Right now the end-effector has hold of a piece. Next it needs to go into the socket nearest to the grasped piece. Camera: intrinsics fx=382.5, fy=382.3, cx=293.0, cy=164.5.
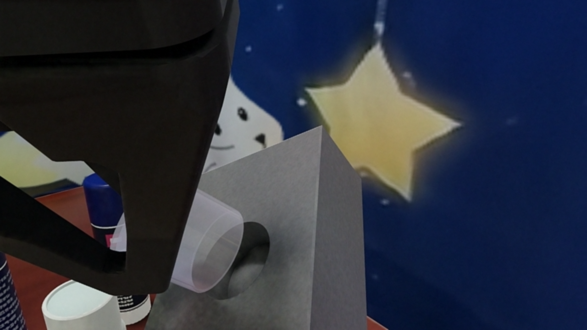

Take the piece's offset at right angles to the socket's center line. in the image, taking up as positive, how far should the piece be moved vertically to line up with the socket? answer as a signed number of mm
+1.2 mm
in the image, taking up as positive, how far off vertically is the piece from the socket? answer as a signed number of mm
-1.2 mm
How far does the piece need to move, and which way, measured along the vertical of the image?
1.2 mm toward the top
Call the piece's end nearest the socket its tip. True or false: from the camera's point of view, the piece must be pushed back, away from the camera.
True
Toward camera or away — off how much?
1.2 mm toward the camera.
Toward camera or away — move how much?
1.2 mm away from the camera.
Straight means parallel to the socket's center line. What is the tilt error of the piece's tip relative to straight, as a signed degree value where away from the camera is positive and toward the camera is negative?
-9°
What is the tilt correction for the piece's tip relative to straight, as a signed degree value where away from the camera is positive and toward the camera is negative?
+9°
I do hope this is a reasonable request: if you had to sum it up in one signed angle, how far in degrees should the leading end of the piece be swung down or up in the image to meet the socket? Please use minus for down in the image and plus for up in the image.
-10°
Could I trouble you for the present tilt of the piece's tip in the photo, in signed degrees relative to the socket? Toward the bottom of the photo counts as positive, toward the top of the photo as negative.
-10°
